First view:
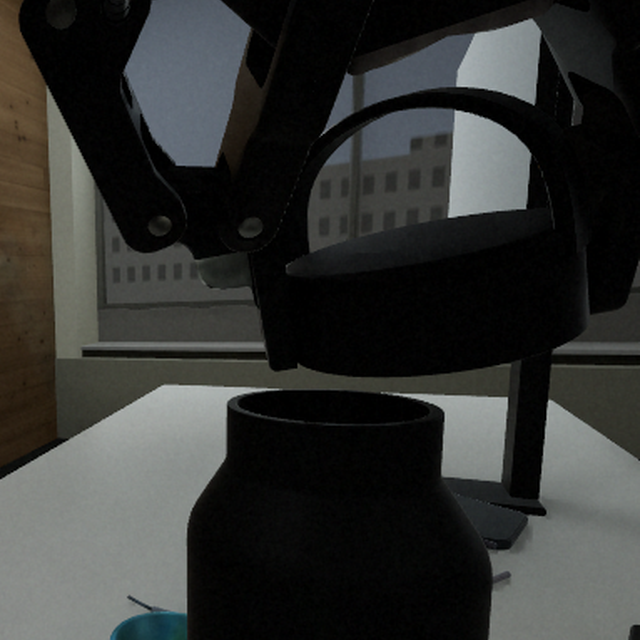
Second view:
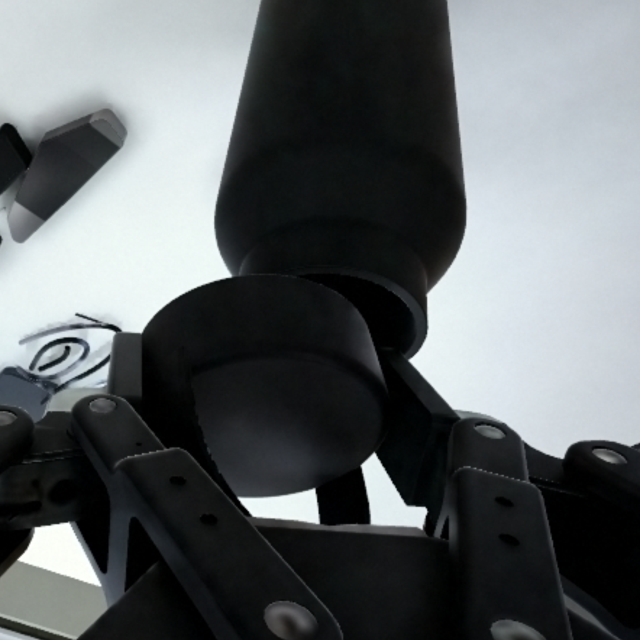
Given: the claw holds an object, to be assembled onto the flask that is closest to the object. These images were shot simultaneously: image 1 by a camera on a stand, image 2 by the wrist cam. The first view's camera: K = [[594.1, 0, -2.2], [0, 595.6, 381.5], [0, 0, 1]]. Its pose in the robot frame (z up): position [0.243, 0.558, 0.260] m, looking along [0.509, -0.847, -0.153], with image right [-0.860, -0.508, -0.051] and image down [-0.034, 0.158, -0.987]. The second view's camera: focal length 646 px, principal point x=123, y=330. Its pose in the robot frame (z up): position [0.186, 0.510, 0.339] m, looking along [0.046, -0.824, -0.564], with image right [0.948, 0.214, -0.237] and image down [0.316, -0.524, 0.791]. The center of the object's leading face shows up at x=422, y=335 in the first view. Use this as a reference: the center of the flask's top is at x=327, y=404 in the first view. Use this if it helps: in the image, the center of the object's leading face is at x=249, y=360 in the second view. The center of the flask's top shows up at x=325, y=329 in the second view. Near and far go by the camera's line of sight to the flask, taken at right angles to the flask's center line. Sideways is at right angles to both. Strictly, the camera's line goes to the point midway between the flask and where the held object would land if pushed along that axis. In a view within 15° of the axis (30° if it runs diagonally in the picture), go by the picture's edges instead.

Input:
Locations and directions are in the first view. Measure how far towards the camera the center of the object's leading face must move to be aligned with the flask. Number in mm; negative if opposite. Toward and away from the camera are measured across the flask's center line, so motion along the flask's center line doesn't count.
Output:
-1
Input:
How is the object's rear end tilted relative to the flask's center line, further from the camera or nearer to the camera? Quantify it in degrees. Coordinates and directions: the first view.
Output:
11 degrees nearer
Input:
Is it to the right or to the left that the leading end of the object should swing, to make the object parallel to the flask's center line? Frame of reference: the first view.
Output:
Left
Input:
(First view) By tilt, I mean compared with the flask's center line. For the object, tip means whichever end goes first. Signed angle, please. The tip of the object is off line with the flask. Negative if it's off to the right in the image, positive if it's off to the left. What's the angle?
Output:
-9°
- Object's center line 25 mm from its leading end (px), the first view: x=410, y=237
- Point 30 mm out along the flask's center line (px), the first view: x=330, y=294
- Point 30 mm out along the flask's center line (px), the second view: x=318, y=423
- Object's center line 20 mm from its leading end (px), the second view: x=257, y=422
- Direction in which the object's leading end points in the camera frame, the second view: [0.04, -0.71, 0.70]
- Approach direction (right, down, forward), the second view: [0.24, -0.79, 0.56]
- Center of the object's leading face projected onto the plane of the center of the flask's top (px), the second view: x=258, y=304
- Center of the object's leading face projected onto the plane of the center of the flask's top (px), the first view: x=418, y=409
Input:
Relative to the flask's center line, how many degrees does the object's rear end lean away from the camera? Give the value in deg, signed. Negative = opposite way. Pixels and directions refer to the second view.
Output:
-7
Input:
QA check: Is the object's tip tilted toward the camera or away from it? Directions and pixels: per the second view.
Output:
The tip is tilted 7° away from the camera.
